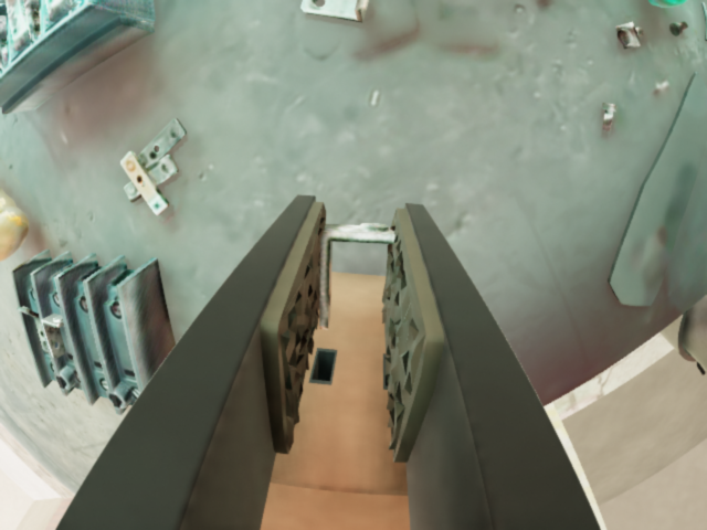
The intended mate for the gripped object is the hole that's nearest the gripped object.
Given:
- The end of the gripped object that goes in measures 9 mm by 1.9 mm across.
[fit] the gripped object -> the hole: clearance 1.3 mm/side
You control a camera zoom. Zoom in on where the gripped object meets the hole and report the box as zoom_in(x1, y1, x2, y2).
zoom_in(230, 180, 470, 420)
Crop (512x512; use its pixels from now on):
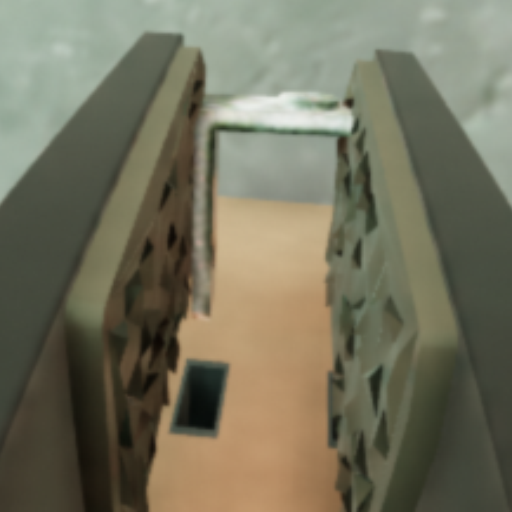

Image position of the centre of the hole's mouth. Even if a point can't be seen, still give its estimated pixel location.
(201, 396)

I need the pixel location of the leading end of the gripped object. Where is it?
(203, 306)

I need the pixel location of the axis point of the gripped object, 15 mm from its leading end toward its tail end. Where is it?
(206, 171)

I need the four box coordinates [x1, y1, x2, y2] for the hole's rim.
[175, 365, 224, 430]

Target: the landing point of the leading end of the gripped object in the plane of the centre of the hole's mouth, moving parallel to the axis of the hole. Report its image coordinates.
(201, 412)

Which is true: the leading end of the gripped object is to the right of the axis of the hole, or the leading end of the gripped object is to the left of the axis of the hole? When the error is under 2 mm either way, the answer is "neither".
neither

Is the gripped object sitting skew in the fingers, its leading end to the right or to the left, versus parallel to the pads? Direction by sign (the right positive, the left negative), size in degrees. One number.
2

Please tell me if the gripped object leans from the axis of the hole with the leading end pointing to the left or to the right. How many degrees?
0 degrees

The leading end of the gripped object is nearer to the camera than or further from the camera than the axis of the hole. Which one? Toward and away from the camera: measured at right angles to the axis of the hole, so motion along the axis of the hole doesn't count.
nearer

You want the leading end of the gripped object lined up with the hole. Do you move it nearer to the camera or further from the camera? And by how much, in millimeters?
further, 3 mm

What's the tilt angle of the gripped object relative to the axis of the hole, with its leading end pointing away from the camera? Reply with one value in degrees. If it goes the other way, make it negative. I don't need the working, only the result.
-8

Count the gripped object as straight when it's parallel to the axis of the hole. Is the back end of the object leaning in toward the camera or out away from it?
away

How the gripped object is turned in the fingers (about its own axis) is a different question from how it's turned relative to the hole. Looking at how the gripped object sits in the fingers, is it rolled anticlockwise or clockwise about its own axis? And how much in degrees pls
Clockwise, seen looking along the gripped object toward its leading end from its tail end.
anticlockwise, 1 degree
